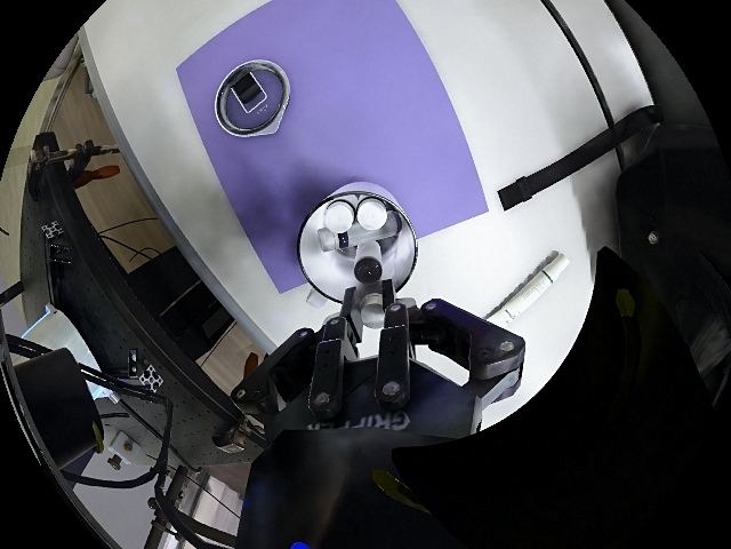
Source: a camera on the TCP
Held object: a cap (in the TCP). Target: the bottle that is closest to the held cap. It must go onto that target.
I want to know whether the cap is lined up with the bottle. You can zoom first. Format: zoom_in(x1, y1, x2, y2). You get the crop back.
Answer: zoom_in(320, 250, 440, 370)
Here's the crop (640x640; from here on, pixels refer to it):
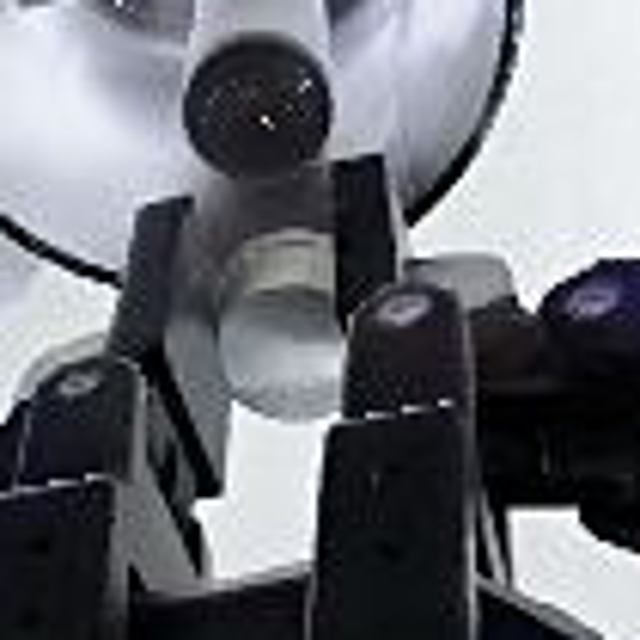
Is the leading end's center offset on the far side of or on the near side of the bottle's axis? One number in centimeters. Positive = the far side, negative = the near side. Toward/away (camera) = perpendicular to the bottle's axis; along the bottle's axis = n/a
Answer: 1.03
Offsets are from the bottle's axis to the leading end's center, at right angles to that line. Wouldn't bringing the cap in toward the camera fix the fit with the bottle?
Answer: Yes
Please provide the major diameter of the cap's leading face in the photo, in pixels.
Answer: 162
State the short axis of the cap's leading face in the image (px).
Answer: 138
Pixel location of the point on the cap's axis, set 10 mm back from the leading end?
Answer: [295, 341]
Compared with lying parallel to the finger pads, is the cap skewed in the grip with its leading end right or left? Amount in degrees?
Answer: 0°
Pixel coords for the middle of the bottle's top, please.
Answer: [256, 138]
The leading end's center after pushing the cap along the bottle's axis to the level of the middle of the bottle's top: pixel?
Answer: [293, 200]
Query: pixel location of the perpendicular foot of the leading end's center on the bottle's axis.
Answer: [253, 231]
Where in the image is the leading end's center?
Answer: [295, 300]
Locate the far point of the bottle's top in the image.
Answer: [256, 187]
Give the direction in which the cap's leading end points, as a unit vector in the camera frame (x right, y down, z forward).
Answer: [0.03, -0.42, 0.91]
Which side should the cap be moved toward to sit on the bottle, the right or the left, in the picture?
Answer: left
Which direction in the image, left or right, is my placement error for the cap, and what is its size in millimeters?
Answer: Right, 5.6 mm
